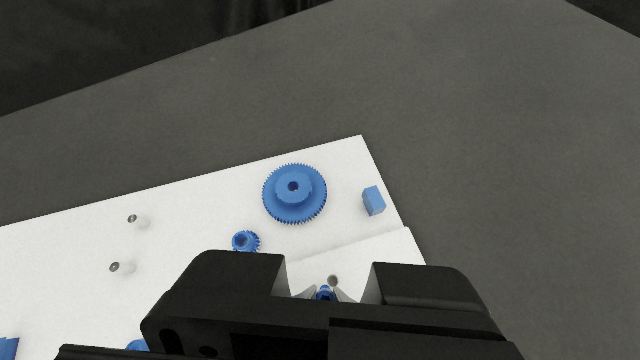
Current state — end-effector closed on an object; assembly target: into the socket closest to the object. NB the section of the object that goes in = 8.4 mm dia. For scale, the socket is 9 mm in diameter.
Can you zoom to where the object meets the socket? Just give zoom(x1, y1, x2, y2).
zoom(290, 240, 390, 340)
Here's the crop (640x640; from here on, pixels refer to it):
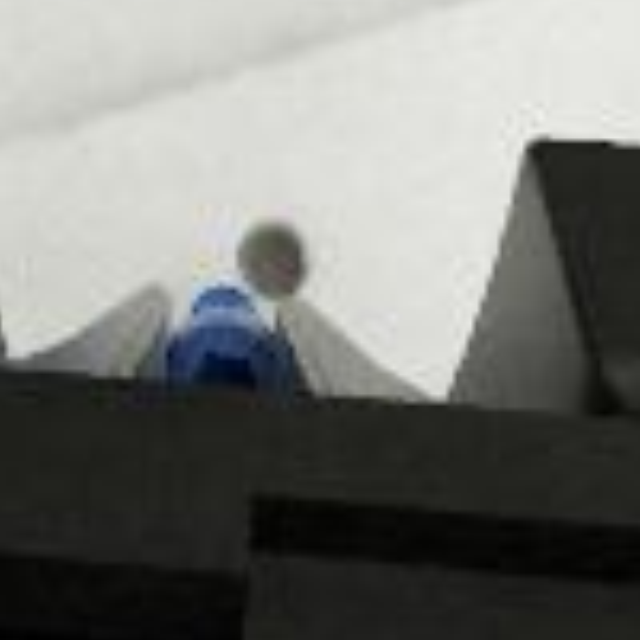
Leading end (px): (223, 320)
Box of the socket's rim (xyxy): [238, 219, 311, 299]
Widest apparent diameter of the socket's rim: 80 px
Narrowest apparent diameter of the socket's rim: 73 px
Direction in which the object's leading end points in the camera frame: [0.04, 0.24, 0.97]
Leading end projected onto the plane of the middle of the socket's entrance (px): (223, 321)

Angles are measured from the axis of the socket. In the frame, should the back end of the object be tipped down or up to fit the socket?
up

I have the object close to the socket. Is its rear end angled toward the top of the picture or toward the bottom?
Bottom

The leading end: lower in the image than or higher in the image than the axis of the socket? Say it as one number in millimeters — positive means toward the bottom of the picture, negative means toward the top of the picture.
6.8

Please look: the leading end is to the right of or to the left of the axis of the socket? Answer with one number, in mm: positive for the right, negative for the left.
-6.3

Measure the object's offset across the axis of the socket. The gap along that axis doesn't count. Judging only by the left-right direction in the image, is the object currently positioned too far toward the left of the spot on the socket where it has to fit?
Yes
